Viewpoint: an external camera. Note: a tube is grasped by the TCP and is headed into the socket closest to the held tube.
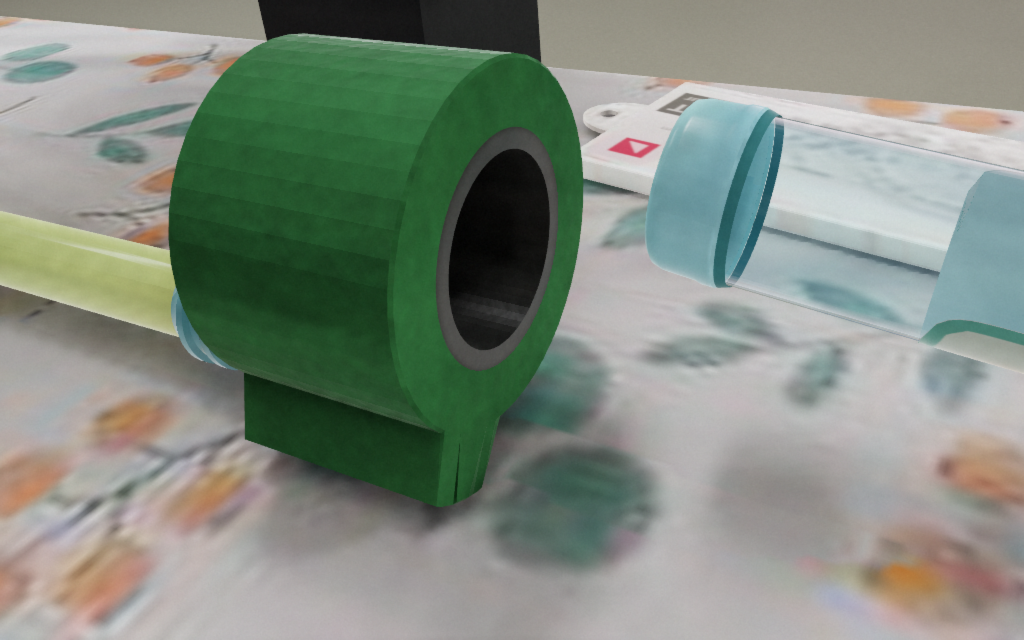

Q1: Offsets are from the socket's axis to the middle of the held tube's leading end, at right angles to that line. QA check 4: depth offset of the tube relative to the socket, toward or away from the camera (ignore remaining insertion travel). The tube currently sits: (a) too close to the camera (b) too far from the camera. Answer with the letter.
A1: b
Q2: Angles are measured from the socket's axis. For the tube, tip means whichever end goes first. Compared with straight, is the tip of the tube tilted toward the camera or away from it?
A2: The tip is tilted 4° toward the camera.
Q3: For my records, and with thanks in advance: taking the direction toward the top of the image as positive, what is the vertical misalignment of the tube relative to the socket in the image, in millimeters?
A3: +17 mm
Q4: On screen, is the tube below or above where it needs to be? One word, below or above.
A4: above
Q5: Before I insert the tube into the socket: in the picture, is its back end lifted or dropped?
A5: Dropped
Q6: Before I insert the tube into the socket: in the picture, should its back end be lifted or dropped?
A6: Lifted
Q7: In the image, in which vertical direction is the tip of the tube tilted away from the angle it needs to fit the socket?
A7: Up
